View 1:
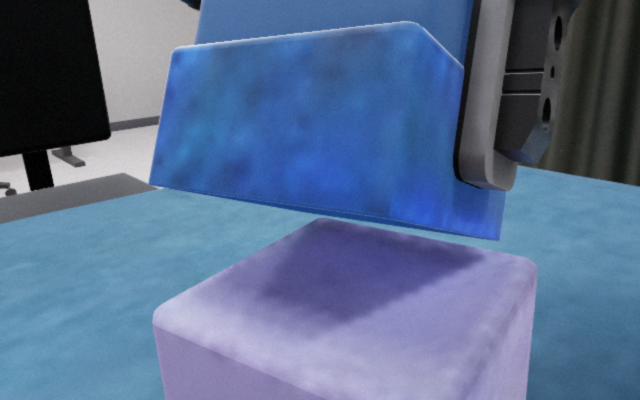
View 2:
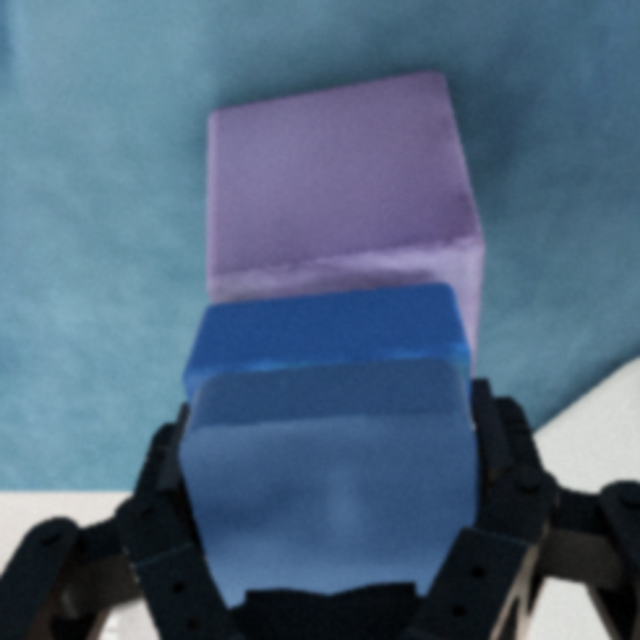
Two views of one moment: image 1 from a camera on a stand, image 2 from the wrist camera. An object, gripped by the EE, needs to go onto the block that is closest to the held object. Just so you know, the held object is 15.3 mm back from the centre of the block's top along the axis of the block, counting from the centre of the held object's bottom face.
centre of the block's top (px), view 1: (355, 279)
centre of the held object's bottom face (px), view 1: (333, 214)
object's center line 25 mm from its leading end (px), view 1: (349, 113)
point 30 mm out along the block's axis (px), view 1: (352, 159)
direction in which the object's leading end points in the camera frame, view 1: [-0.16, 0.99, -0.04]
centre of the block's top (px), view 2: (355, 353)
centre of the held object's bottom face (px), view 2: (337, 399)
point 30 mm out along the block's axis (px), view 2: (366, 444)
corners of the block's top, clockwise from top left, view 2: (207, 290), (484, 248), (472, 403), (262, 430)
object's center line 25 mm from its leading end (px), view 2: (336, 455)
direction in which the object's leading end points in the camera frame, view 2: [0.05, -0.59, 0.80]
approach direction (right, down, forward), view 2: [-0.05, -0.86, 0.51]
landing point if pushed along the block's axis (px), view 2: (332, 355)
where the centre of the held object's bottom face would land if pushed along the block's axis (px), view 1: (335, 272)
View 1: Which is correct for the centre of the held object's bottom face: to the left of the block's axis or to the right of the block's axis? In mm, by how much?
4.9 mm left
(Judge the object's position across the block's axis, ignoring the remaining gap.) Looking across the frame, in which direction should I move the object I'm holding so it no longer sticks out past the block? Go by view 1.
To the right.
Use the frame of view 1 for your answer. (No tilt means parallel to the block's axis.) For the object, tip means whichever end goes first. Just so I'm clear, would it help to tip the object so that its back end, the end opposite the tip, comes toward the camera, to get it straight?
Yes
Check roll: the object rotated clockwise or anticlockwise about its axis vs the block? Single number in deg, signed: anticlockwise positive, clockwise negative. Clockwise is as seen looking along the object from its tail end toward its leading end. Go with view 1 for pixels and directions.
-2
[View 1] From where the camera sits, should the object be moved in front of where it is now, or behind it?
in front
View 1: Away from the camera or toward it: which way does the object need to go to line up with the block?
toward
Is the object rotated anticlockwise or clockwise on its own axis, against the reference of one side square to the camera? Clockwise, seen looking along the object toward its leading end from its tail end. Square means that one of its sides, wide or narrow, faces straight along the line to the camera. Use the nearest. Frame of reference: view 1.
clockwise
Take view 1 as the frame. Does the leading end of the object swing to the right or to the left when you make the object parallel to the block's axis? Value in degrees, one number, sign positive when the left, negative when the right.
-11
